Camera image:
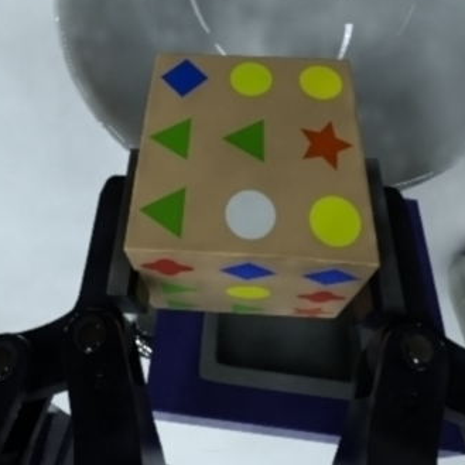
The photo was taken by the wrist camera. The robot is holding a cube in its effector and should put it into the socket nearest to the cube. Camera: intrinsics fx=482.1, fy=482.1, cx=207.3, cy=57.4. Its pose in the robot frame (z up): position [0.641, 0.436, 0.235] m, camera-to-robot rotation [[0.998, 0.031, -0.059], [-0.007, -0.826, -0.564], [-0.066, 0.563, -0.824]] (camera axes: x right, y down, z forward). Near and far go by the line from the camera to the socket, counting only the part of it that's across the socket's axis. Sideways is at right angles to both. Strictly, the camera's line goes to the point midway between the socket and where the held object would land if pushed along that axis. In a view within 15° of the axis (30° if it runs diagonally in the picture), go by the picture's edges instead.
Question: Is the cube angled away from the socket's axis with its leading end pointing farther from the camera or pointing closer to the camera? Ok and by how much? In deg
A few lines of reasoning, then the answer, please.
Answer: Leading end at [245, 223]
50 mm back along its center line: [248, 148]
If it were straight, that would be at [276, 139]
The difference has a component of 20.7 px closer to the camera
At about 3.36 px/mm, that's 20.7 / 3.36 = 6.2 mm
Its back end leans asin(6.2 / 50) = 7° that way, so its leading end points farther from the camera
Answer: Farther, 7°

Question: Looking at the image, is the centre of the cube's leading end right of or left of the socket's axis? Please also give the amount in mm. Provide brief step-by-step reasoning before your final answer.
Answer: Leading end at [245, 223], socket at [288, 293]
Gap along the axis ≈ 59.7 mm
Pushed straight in, it lands at [222, 282]
Its miss has a component of 63.5 px left
Scale that way ≈ 2.52 px/mm
Offset = 63.5 / 2.52 = 25.2 mm
Answer: Left, 25.2 mm

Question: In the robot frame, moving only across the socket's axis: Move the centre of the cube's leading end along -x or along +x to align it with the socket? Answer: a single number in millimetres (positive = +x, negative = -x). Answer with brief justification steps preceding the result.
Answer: Move right ≈ 25.2 mm, along [0.87, -0.21, 0.45]
Move farther from the camera ≈ 12.3 mm, along [0.48, 0.14, -0.87]
x: 25.2 × 0.87 + 12.3 × 0.48 = 27.8 mm
Answer: 27.8

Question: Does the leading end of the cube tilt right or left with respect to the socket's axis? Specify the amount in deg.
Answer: Right, 5°

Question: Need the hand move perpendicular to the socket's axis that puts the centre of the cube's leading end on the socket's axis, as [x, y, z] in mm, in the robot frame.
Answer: [27.8, -3.7, 0.7]

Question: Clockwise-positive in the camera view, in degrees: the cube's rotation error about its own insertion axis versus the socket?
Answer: -3°

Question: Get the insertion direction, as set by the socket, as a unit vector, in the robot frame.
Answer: [-0.12, -0.97, -0.22]
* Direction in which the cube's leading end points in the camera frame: [0.04, 0.63, 0.77]
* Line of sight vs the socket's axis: 22°
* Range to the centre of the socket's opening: 22.7 cm
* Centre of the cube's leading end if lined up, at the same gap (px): [329, 236]
